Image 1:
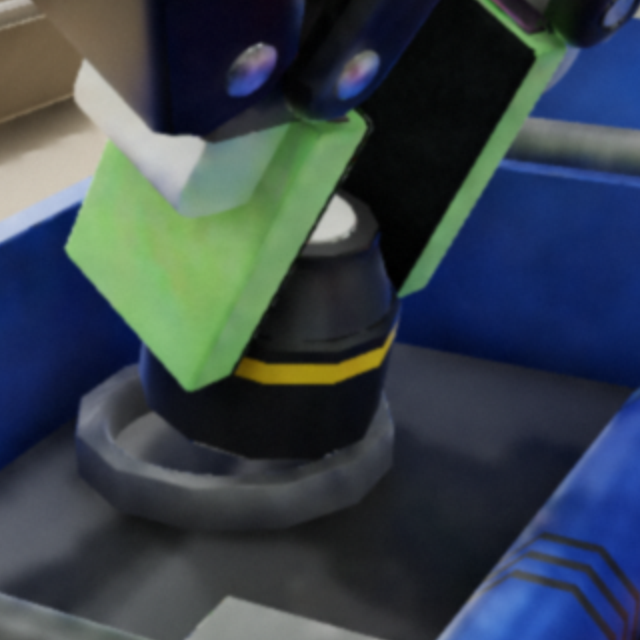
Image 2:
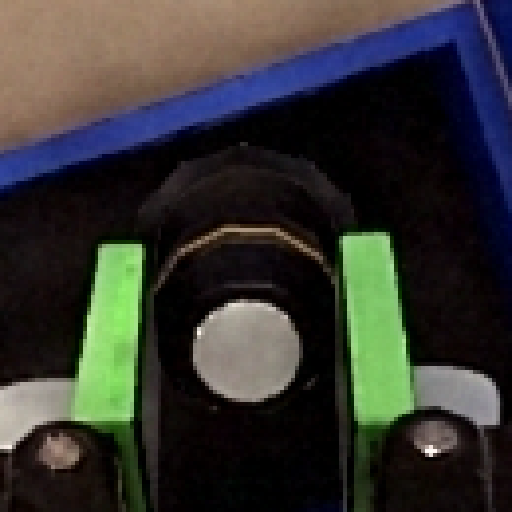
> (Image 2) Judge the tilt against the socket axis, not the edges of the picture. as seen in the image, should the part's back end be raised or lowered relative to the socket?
it should be raised.
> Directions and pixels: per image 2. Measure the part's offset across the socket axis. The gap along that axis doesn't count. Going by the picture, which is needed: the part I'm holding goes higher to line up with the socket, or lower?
higher
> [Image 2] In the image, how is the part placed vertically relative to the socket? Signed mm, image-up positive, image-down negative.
-4 mm
